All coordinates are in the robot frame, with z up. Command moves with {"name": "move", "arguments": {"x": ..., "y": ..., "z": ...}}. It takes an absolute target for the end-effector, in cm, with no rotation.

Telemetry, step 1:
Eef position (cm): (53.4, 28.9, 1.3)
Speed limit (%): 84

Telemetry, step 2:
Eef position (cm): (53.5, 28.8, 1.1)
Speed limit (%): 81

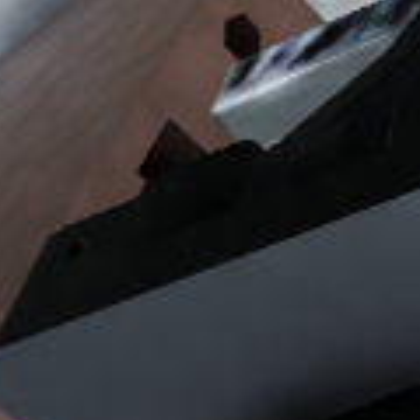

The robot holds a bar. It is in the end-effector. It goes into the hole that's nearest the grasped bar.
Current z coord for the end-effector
1.1

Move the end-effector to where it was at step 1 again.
{"name": "move", "arguments": {"x": 53.4, "y": 28.9, "z": 1.3}}
